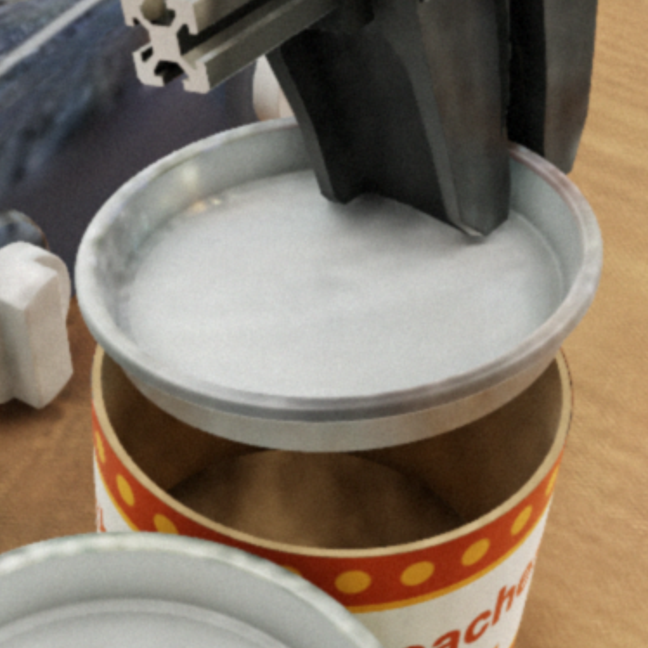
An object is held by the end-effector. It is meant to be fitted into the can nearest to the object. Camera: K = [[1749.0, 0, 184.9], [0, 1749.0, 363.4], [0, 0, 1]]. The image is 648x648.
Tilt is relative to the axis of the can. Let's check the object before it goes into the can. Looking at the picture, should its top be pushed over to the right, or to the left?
Right
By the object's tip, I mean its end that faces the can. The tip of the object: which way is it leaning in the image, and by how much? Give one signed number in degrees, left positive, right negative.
-7°
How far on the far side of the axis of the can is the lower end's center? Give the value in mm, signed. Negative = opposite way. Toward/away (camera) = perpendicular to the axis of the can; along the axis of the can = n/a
-1.1
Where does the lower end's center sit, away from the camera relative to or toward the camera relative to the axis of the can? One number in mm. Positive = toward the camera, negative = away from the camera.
1.1
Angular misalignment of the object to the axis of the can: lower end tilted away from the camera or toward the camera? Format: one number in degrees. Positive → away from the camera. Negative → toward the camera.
-6
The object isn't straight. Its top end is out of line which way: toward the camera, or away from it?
away
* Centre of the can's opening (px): (330, 374)
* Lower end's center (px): (337, 301)
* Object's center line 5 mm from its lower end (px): (335, 270)
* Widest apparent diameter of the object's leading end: 467 px
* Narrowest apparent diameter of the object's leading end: 273 px
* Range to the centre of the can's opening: 24.0 cm
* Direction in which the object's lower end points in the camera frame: [0.10, 0.78, 0.61]
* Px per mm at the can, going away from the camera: 5.2
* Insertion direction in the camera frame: [-0.01, 0.71, 0.70]
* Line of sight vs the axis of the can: 45°
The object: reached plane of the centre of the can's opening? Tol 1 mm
No
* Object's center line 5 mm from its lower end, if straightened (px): (340, 273)
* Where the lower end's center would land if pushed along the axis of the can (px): (330, 380)
